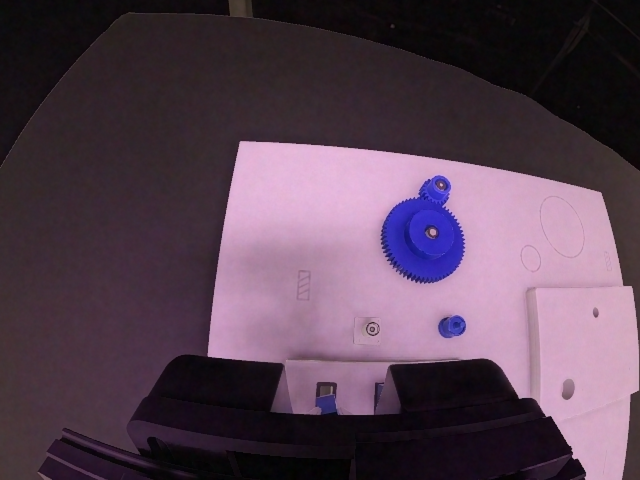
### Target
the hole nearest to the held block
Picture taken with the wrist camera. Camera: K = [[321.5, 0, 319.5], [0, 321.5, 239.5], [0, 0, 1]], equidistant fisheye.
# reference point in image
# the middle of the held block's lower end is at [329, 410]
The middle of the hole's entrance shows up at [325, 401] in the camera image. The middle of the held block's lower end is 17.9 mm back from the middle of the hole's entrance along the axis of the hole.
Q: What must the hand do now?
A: Swing the held block's rear end 5° right and 3° up in the image, pivoting on its leading end. Turn it 14° clockwise, as seen from its rear end. Shift the held block 2.6 mm up in the image. Then push it straight in.

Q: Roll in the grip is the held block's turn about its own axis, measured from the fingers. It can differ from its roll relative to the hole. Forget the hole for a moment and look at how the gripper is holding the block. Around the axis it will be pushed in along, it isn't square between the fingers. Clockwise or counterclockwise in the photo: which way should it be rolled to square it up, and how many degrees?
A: clockwise, 13 degrees

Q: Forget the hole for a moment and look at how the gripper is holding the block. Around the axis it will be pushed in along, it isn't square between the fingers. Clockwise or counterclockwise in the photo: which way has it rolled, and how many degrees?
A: counterclockwise, 13 degrees
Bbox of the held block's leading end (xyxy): [319, 393, 338, 427]
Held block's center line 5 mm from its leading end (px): [329, 412]
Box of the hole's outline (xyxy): [318, 385, 332, 417]
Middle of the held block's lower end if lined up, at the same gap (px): [328, 406]
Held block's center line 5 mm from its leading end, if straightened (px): [330, 412]
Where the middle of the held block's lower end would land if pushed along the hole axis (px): [326, 405]
